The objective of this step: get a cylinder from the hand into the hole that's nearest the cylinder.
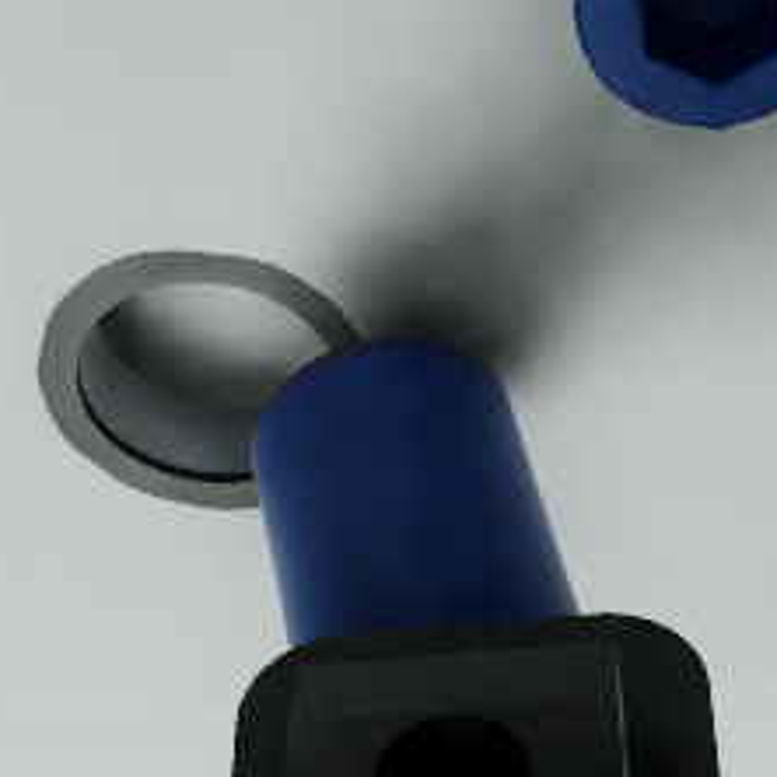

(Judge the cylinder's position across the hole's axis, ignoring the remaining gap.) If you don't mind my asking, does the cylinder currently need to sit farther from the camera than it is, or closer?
farther

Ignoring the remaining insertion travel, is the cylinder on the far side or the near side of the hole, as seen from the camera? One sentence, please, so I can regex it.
It is on the near side.

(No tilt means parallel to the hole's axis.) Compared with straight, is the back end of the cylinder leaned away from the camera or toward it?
Toward the camera

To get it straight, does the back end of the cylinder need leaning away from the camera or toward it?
Away from the camera

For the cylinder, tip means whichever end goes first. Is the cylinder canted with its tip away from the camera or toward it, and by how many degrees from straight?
Tip away from the camera, 4°

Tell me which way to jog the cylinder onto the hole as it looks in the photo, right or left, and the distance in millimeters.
Left, 11 millimeters

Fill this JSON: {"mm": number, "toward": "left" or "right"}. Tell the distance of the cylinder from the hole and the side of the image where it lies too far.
{"mm": 11, "toward": "right"}

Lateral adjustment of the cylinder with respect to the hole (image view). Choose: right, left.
Left

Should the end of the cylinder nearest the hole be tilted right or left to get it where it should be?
right
